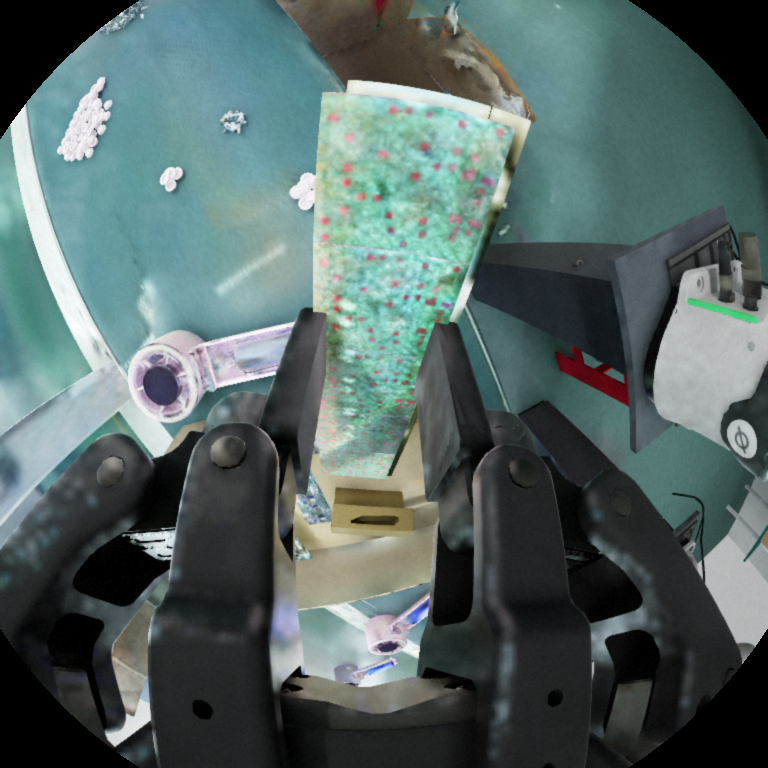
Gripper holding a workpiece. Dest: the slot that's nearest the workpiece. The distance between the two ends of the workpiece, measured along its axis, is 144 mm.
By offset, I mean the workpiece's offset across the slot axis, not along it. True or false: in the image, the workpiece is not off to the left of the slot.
False
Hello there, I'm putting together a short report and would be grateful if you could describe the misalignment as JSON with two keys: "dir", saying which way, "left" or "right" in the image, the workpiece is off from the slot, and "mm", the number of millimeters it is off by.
{"dir": "left", "mm": 20.0}
